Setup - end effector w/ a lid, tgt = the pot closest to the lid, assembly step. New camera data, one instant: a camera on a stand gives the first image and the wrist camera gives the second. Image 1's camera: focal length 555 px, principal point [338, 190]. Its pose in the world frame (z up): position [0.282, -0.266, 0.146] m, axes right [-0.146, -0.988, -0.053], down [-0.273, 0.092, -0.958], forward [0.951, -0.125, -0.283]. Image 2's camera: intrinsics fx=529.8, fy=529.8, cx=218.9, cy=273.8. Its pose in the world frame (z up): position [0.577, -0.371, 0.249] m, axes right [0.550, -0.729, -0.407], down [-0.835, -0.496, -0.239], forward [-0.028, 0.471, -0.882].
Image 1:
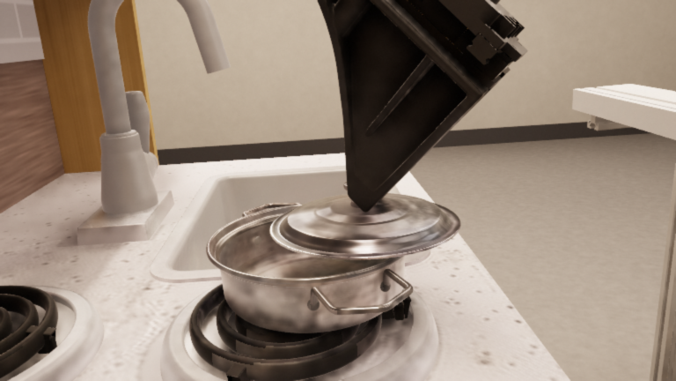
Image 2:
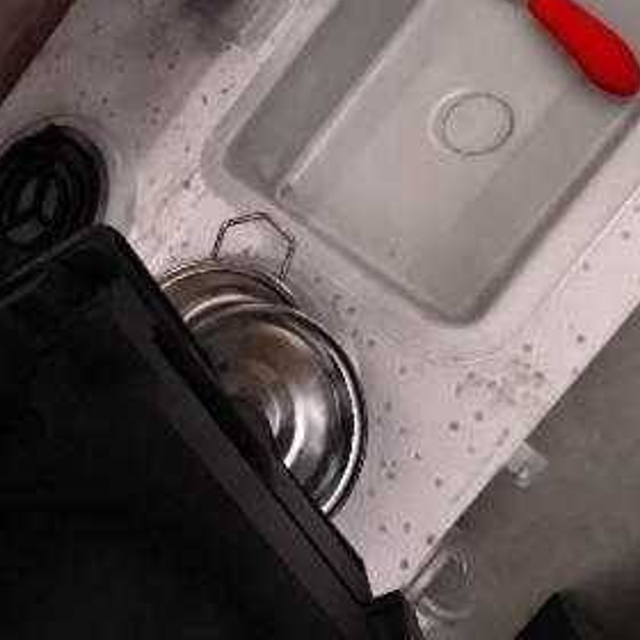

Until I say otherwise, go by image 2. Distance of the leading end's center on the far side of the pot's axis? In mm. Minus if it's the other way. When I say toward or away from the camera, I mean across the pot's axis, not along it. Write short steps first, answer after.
Image 2: leading end at [245, 418], pot at [202, 375]
Image 1: leading end at [364, 224], pot at [311, 234]
Let g be the gap along the axis, d the offset away from image 2's camera, and s the offset downward in image 2
s ≈ 14.9 mm
In image 2 it looks -18.6 mm out along the axis: 0.44 g + 0.89 d - 0.07 s = -18.6
In image 1 it looks 3.1 mm out along the axis: 0.93 g - 0.21 d - 0.29 s = 3.1
Solving: g = 3.2 mm, d = -21.3 mm
=> -21.3
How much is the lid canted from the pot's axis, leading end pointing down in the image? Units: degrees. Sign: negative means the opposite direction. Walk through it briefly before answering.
Leading end at [245, 418]
10 mm back along its center line: [235, 417]
If it were straight, that would be at [235, 418]
The difference has a component of 0.4 px up in the image
At about 2.84 px/mm, that's 0.4 / 2.84 = 0.1 mm
Its rear end leans asin(0.1 / 10) = 1° that way, so its leading end points down in the image
=> 1
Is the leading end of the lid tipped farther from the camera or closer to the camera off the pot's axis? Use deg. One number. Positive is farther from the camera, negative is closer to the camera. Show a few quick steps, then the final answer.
If it were straight, the lid would be seen about 21° from end-on
It's seen about 21° from end-on
Its rear end leans 21 - 21 = 0°
=> 0
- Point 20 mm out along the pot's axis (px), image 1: [308, 194]
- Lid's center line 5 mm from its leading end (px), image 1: [364, 214]
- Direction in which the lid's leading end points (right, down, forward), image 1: [0.05, 0.96, 0.26]
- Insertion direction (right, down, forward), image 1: [0.05, 0.96, 0.28]
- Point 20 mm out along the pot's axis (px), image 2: [179, 371]
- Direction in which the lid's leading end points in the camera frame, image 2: [0.39, 0.25, 0.88]
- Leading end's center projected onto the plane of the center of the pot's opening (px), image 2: [248, 418]
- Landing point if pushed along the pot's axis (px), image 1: [364, 230]
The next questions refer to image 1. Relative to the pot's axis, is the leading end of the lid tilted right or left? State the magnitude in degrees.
0 degrees
